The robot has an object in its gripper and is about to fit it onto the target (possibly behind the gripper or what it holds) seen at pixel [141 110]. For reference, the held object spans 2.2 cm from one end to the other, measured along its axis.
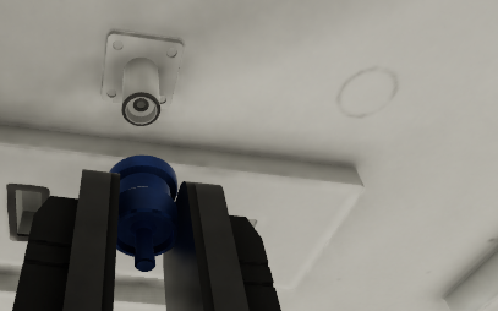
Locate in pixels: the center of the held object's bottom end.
x=141, y=181

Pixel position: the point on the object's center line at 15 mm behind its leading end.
x=142, y=235

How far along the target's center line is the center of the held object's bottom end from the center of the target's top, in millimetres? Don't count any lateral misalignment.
14.5 mm

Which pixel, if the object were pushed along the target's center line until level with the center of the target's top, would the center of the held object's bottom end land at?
x=141, y=138

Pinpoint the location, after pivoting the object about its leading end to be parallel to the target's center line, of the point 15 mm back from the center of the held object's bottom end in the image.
x=142, y=236

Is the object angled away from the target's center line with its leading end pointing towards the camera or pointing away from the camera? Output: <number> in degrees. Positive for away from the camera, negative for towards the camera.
1

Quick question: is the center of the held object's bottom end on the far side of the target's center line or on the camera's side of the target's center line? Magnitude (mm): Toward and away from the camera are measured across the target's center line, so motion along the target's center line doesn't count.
7.2 mm to the far side

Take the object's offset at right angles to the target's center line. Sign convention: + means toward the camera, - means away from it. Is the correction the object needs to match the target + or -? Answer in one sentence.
The correction is +.
